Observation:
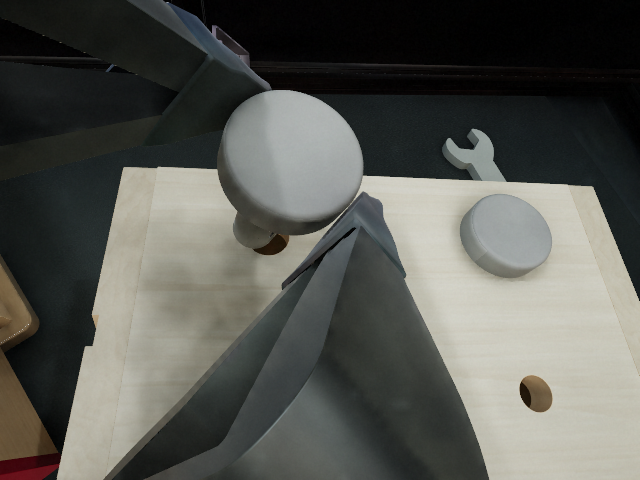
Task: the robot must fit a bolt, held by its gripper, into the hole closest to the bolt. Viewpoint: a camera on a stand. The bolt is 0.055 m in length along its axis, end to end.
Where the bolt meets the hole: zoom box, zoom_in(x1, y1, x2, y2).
zoom_in(190, 80, 410, 300)
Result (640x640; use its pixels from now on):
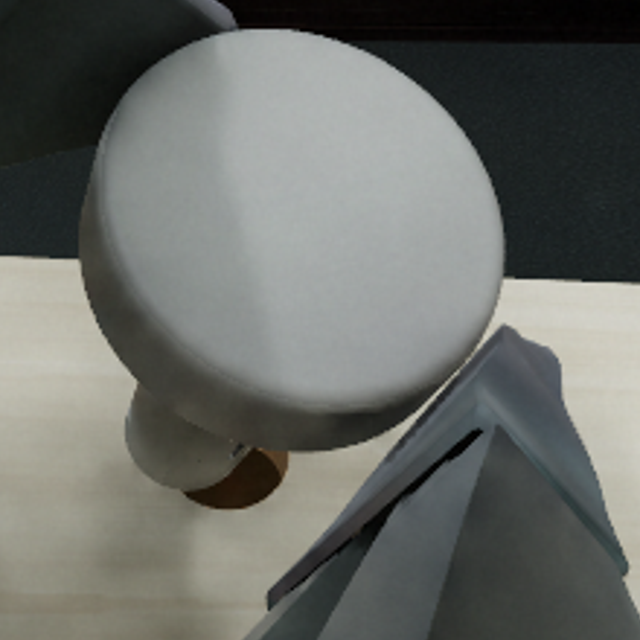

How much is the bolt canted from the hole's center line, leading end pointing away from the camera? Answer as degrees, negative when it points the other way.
8

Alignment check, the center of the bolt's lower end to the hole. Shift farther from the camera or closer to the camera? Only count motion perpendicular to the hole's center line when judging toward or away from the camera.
farther

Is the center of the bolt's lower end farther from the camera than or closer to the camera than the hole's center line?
closer

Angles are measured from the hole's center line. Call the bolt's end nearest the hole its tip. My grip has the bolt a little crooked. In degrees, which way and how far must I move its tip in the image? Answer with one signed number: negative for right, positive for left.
-12°

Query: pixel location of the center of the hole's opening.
(227, 453)

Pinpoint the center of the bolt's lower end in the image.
(184, 434)

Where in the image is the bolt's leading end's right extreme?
(242, 438)

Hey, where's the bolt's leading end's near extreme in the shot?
(182, 491)

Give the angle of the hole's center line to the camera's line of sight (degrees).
26

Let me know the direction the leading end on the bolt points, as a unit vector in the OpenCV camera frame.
[-0.34, 0.30, 0.89]

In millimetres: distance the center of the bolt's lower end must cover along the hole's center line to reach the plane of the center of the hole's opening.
11 mm

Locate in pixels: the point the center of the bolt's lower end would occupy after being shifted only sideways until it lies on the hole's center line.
(228, 416)

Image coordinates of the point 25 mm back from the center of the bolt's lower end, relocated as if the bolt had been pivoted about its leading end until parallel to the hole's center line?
(178, 322)

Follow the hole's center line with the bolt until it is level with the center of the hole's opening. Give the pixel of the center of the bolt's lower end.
(186, 471)
